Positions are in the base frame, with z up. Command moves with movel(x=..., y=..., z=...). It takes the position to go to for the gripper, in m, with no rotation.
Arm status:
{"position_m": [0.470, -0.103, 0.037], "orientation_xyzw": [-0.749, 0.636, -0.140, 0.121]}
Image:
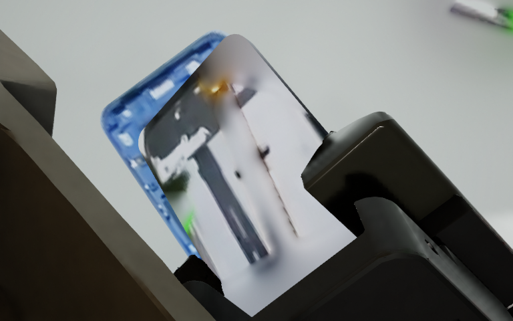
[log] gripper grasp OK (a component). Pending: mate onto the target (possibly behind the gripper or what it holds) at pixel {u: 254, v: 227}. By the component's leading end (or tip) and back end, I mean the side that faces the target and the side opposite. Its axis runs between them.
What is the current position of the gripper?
[0.470, -0.103, 0.037]

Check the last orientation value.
[-0.749, 0.636, -0.140, 0.121]

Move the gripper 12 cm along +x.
movel(x=0.590, y=-0.103, z=0.037)
